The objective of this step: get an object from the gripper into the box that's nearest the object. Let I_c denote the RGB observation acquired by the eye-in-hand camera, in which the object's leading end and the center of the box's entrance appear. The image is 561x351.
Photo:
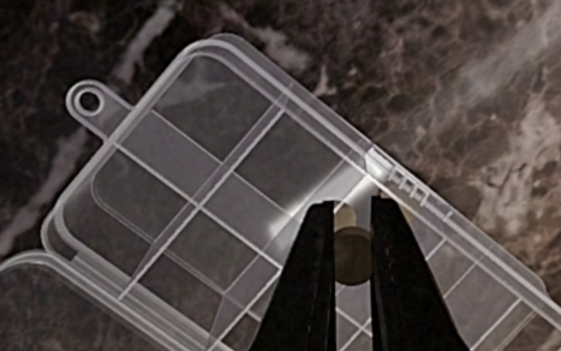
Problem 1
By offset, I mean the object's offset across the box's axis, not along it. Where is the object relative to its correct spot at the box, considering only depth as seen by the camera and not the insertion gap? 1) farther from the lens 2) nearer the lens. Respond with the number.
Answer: 2

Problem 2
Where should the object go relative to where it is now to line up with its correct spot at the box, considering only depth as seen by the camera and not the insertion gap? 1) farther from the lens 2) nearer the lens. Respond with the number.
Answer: 1
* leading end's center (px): (351, 246)
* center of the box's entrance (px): (364, 253)
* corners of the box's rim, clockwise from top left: (367, 177), (443, 237), (361, 326), (284, 268)
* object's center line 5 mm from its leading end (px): (352, 262)
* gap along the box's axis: 6 mm
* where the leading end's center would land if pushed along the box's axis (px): (351, 229)
